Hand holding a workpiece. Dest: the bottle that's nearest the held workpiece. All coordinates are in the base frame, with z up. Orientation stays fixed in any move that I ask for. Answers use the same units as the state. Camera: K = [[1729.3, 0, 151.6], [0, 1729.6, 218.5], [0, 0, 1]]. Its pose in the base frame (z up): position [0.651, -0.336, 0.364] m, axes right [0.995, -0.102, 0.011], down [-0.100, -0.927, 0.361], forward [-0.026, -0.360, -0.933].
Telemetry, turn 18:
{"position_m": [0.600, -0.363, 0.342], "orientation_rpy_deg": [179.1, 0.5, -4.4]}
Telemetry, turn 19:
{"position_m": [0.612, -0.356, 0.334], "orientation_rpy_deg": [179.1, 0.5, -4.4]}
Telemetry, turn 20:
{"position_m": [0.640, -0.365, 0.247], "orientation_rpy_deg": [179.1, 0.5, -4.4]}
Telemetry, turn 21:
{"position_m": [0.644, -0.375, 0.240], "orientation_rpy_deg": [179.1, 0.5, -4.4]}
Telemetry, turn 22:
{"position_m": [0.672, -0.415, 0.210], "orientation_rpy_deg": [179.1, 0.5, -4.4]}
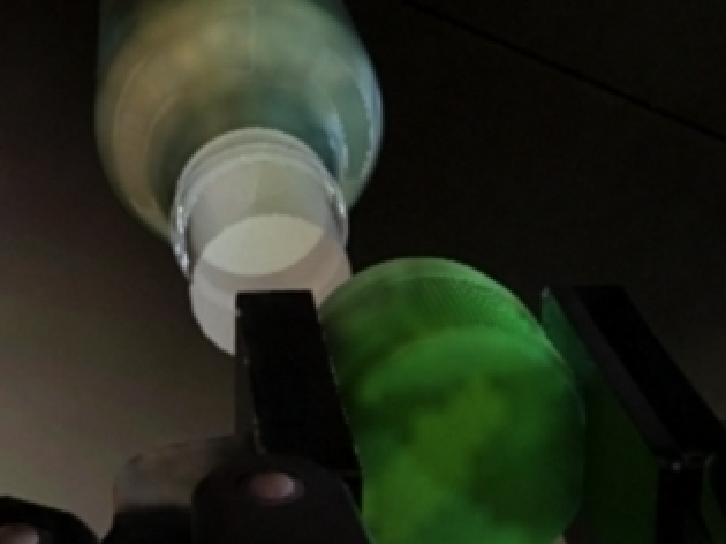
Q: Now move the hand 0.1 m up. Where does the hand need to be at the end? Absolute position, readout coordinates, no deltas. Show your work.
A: Now at [0.672, -0.415, 0.210]
Move by [0.000, 0.000, 0.100]
x: 0.672 + 0.000 = 0.672
y: -0.415 + 0.000 = -0.415
z: 0.210 + 0.100 = 0.310
Final answer: [0.672, -0.415, 0.310]
